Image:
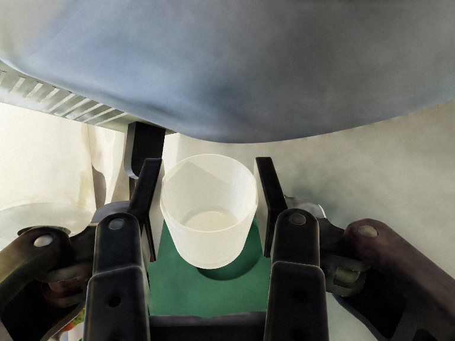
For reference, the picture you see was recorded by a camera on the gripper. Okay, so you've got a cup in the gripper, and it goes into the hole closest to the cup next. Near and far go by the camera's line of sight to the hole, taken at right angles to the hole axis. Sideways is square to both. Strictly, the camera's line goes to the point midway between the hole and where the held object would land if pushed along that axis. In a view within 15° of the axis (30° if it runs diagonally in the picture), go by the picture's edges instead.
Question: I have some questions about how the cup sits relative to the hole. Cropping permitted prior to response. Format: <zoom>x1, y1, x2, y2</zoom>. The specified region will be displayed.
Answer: <zoom>150, 150, 310, 310</zoom>
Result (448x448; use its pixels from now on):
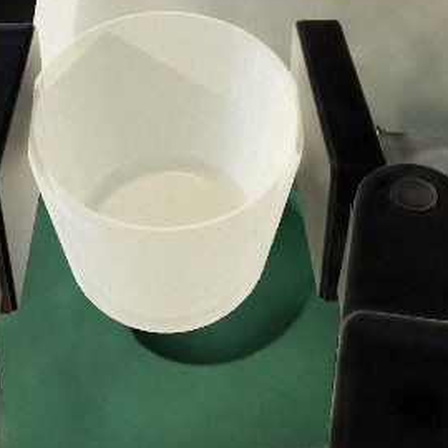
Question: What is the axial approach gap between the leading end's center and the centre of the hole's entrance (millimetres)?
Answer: 7.2
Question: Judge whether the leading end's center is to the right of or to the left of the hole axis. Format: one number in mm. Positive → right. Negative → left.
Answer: -5.4
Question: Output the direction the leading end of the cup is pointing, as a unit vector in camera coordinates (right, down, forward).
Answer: [-0.03, 0.64, 0.77]
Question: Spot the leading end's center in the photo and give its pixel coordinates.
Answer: (168, 244)
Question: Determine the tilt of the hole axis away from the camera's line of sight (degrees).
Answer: 28
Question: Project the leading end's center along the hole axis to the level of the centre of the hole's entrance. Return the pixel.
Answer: (178, 262)
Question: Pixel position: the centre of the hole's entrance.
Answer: (211, 257)
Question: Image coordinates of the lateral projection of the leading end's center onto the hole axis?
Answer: (202, 239)
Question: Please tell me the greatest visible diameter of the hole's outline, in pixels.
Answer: 218
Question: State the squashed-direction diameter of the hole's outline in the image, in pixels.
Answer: 194
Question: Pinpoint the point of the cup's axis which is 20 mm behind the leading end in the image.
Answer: (167, 182)
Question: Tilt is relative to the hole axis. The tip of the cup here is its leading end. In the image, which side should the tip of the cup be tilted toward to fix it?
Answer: Right
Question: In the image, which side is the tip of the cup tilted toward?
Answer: Left
